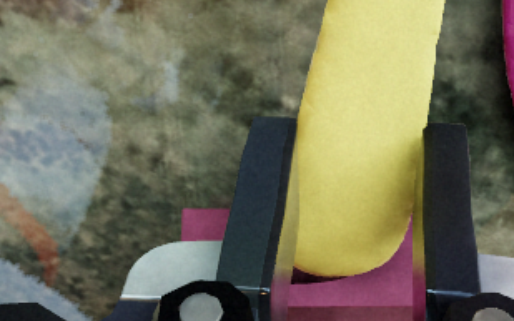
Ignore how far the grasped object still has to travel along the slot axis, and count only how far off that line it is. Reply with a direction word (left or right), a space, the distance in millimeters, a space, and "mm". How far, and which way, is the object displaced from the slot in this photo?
right 8.8 mm
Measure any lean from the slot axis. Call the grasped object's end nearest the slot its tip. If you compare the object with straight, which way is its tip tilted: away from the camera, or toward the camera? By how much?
Toward the camera, 13 degrees
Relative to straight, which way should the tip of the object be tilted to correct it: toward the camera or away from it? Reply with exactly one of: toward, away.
away
